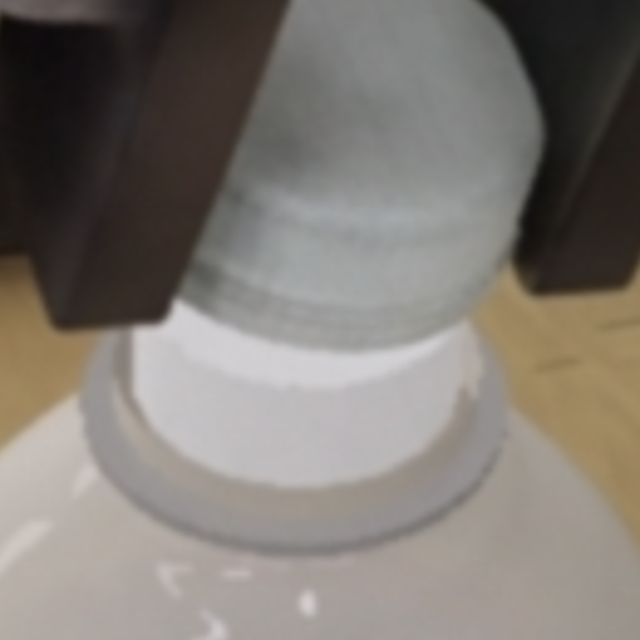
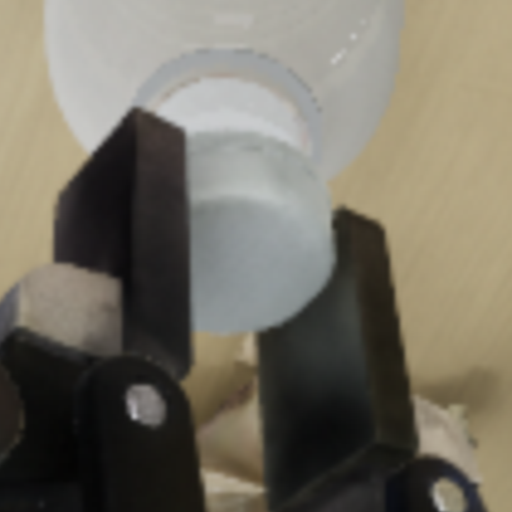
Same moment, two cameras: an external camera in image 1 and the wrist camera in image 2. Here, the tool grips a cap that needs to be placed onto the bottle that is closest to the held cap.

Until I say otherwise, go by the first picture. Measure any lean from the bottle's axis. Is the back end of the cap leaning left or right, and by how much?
Right, 11°
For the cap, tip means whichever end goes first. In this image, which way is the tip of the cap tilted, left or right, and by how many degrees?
Left, 11 degrees
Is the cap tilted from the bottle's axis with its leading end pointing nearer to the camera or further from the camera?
Further
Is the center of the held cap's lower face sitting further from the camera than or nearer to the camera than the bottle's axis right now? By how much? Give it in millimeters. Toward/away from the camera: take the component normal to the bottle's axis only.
0 mm
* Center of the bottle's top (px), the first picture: (303, 274)
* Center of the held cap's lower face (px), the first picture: (305, 193)
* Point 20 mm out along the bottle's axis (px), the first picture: (315, 37)
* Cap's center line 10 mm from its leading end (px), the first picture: (341, 86)
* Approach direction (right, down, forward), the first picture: [-0.13, 0.79, 0.61]
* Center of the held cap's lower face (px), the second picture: (224, 207)
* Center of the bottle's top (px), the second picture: (224, 180)
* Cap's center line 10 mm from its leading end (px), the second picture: (228, 262)
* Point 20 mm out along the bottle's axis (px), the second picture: (225, 265)
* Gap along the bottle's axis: 7 mm
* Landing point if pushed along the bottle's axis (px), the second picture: (224, 179)
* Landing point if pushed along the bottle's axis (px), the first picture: (301, 273)
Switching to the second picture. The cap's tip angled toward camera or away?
toward
